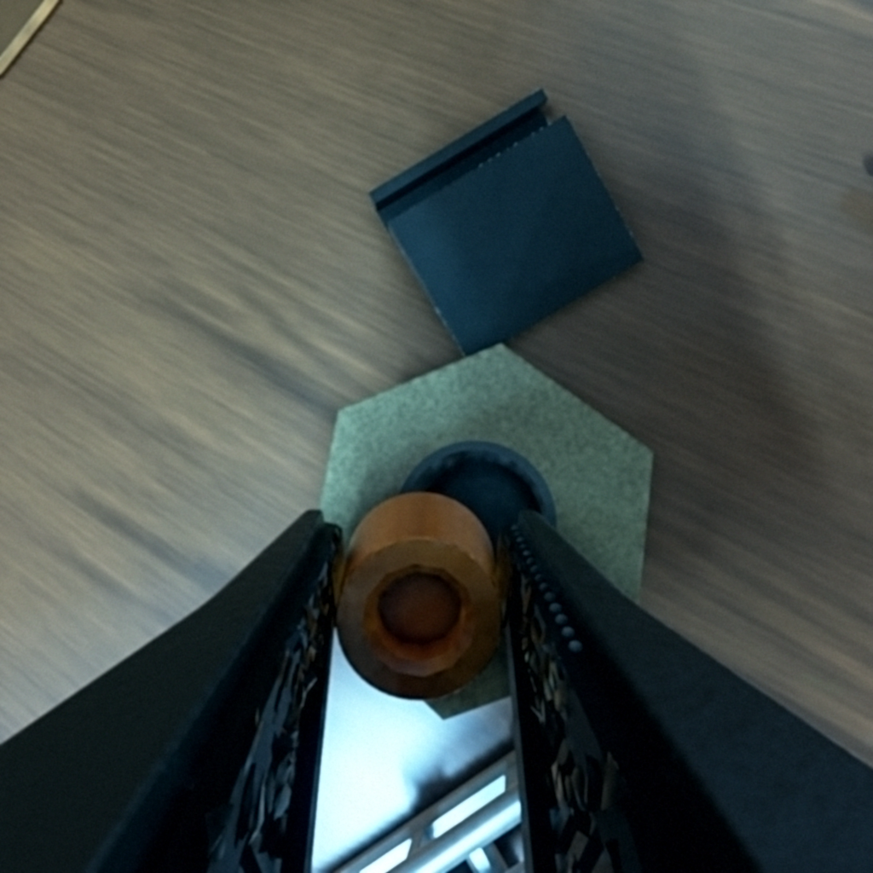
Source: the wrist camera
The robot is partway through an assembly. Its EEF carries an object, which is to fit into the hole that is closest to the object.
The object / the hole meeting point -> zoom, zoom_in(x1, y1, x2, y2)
zoom_in(220, 410, 600, 790)
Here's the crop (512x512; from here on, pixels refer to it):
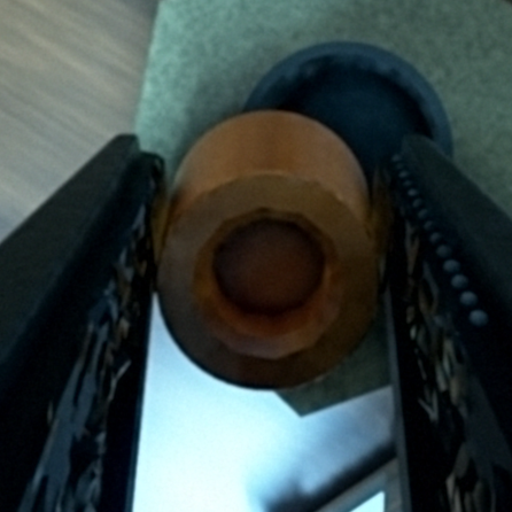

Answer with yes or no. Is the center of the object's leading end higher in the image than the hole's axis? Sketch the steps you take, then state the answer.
Leading end at (269, 209), hole at (341, 148)
Gap along the axis ≈ 6.9 mm
Pushed straight in, it lands at (277, 207)
Its miss has a component of 59.1 px down in the image
Scale that way ≈ 6.36 px/mm
Offset = 59.1 / 6.36 = 9.3 mm
Answer: no

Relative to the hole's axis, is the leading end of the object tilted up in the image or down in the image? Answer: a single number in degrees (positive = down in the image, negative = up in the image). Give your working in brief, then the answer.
Leading end at (269, 209)
20 mm back along its center line: (269, 257)
If it were straight, that would be at (242, 216)
The difference has a component of 41.0 px down in the image
At about 8.47 px/mm, that's 41.0 / 8.47 = 4.8 mm
Its tail end leans asin(4.8 / 20) = 14° that way, so its leading end points up in the image
Answer: -14

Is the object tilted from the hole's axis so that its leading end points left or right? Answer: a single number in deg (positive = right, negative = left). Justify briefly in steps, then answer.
Leading end at (269, 209)
20 mm back along its center line: (269, 257)
If it were straight, that would be at (242, 216)
The difference has a component of 26.1 px right
At about 8.03 px/mm, that's 26.1 / 8.03 = 3.3 mm
Its tail end leans asin(3.3 / 20) = 9° that way, so its leading end points left
Answer: -9

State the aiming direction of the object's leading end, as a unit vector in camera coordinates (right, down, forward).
[-0.03, -0.04, 1.00]

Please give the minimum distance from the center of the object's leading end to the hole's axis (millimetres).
14.0
